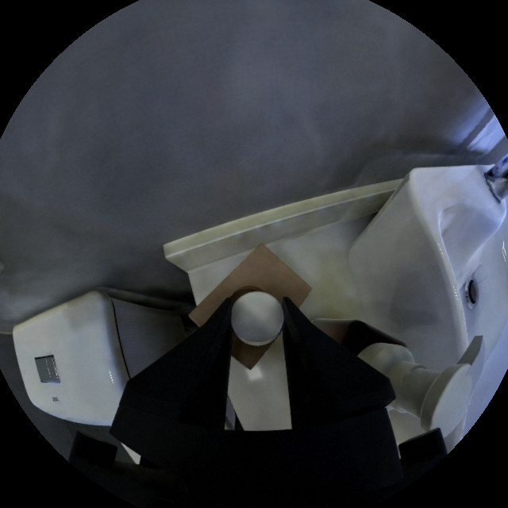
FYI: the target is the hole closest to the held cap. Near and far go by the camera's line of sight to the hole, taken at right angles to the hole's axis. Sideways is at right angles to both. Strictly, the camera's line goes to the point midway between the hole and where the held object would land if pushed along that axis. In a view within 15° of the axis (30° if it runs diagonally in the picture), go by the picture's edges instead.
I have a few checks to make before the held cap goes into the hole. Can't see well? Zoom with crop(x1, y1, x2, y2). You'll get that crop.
crop(170, 260, 320, 410)
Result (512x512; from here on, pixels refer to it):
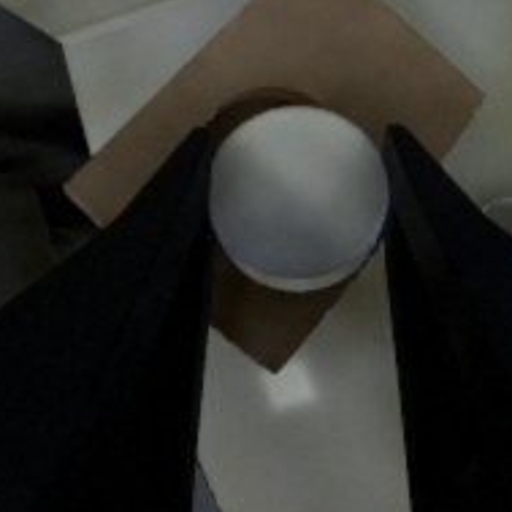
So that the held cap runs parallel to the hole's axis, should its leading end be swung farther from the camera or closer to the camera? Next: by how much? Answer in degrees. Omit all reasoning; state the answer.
closer, 10°
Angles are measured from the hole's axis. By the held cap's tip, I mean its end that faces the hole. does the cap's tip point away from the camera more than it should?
yes
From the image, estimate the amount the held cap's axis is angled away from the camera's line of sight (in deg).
14°
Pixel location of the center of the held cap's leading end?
[298, 209]
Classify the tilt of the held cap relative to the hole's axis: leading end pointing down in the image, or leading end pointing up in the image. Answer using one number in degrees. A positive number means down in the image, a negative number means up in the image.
15
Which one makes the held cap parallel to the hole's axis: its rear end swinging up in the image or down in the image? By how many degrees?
down, 15°
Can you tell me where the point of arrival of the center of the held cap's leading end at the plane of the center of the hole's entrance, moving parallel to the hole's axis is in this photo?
[275, 217]
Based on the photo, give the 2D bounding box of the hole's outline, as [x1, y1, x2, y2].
[196, 86, 352, 243]
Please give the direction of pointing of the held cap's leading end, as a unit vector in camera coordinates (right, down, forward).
[0.02, 0.57, 0.82]
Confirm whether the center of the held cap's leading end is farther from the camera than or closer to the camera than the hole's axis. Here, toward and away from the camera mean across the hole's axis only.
closer
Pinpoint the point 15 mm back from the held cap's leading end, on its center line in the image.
[297, 187]
